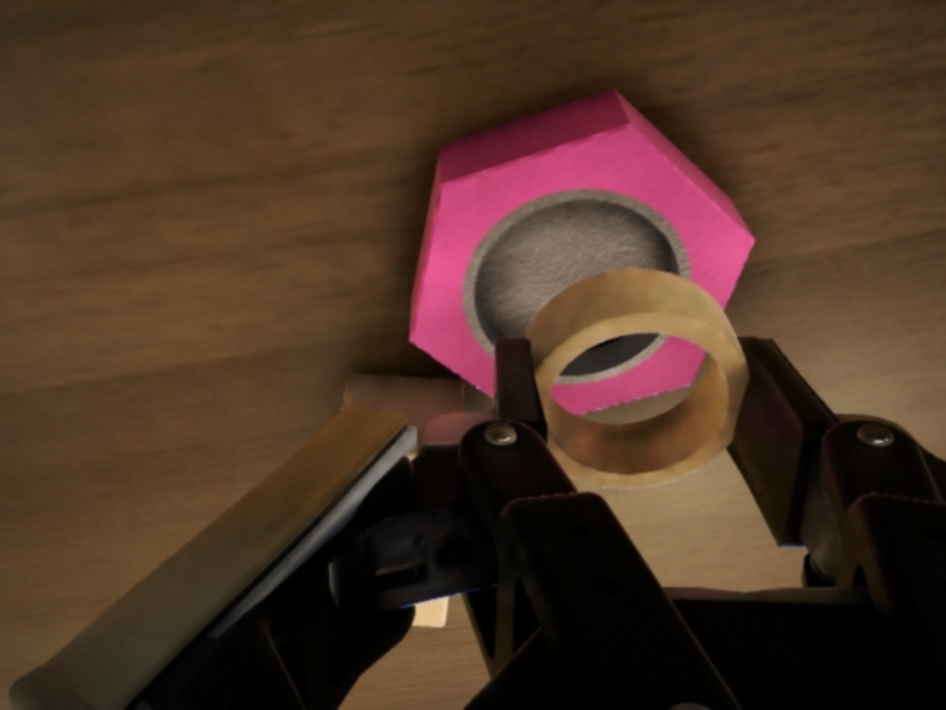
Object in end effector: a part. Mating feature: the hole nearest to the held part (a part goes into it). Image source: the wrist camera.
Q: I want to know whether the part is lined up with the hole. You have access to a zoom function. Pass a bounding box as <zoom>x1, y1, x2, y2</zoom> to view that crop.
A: <zoom>440, 100, 850, 510</zoom>
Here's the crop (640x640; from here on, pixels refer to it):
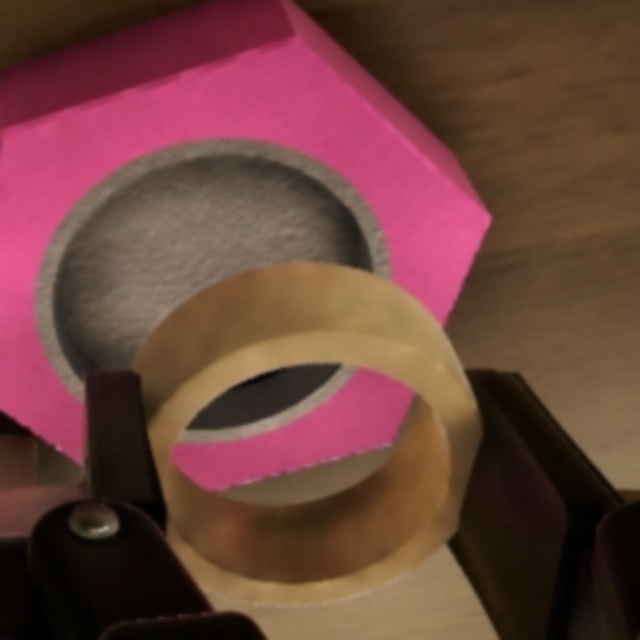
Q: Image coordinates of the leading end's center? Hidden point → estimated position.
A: [287, 403]
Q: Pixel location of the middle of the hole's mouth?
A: [212, 302]
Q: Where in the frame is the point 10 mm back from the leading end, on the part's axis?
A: [300, 454]
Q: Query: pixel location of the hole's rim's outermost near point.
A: [175, 161]
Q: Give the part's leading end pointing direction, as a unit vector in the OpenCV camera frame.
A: [-0.01, -0.59, 0.81]
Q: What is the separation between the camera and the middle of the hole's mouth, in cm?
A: 18.7 cm
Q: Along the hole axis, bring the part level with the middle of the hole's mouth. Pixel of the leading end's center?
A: [262, 312]
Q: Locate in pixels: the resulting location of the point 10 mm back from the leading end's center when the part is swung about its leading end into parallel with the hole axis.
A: [301, 453]
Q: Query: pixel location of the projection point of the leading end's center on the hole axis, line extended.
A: [233, 392]
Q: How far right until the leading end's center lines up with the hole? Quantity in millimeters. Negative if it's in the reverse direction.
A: -6
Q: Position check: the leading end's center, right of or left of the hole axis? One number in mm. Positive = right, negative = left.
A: +6
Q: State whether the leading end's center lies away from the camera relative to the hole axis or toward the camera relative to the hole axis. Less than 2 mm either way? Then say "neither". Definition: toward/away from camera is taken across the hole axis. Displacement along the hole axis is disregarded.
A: Away
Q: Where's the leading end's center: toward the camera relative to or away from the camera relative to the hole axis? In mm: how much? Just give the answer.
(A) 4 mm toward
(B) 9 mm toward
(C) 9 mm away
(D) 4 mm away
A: D
